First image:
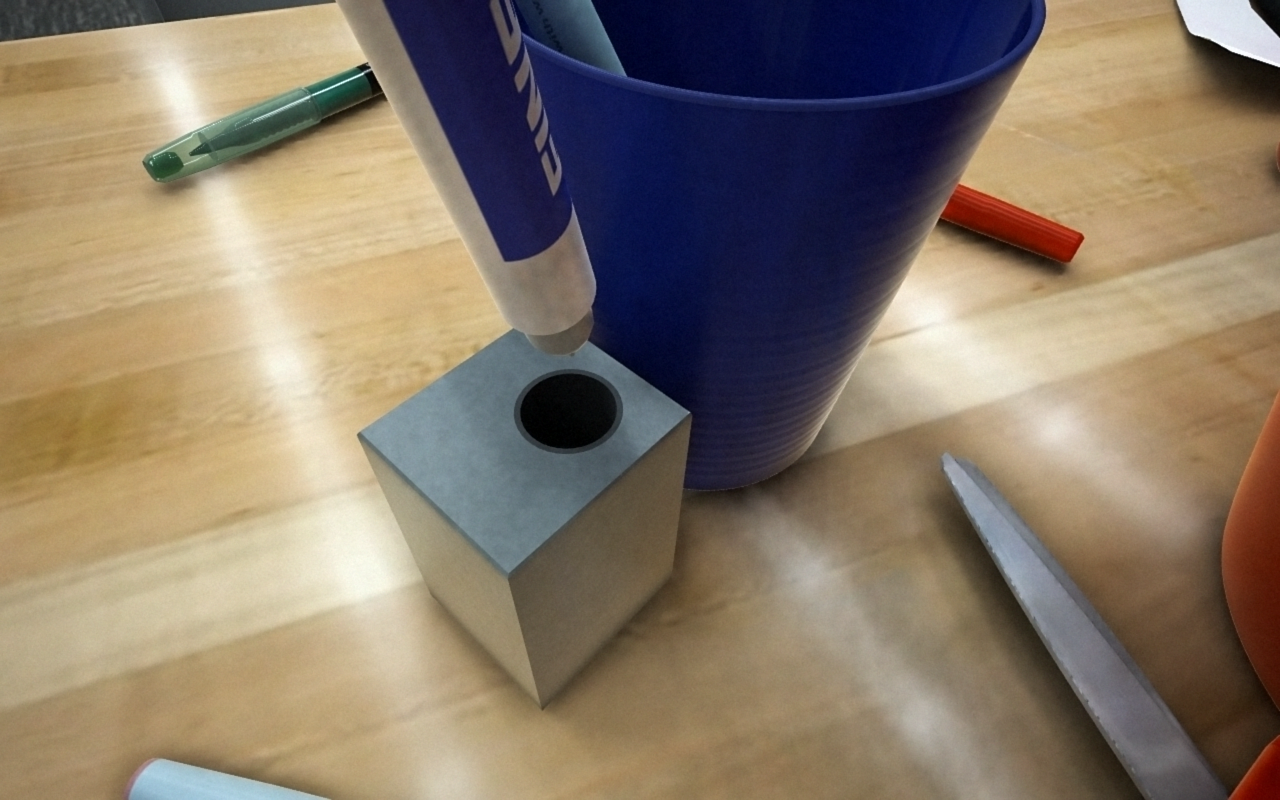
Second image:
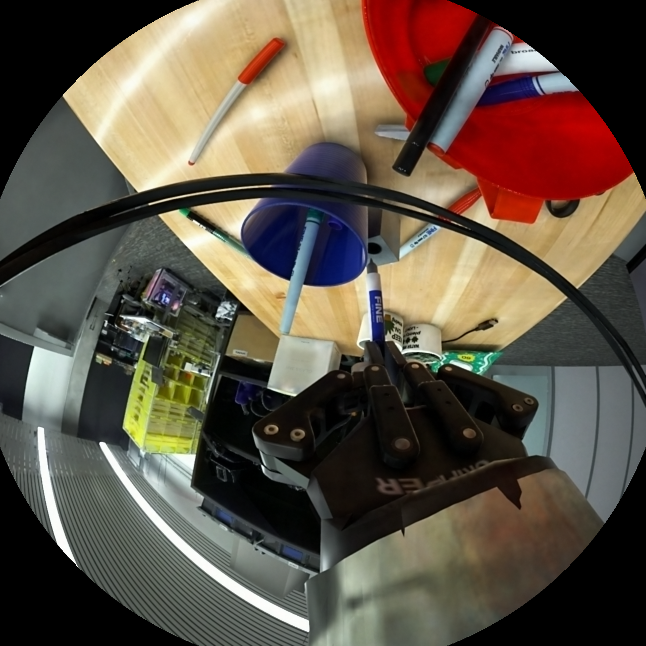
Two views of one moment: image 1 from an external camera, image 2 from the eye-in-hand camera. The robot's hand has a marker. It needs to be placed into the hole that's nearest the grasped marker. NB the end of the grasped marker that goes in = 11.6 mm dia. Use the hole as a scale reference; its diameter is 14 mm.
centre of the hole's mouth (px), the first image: [568, 409]
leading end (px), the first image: [571, 354]
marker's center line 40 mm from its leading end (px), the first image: [479, 124]
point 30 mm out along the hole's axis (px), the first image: [554, 243]
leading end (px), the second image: [371, 258]
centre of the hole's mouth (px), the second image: [372, 248]
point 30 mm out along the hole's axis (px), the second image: [368, 278]
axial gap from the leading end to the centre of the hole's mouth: 11.2 mm
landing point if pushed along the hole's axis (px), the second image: [372, 247]
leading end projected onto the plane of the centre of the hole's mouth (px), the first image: [575, 406]
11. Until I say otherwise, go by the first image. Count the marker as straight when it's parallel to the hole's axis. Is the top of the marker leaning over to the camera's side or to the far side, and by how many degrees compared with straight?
To the camera's side, 13 degrees.
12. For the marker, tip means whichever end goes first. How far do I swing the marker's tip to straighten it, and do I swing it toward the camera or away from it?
13°, toward the camera
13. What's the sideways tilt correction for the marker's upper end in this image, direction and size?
Right, 9°
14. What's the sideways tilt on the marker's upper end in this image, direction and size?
Left, 9°
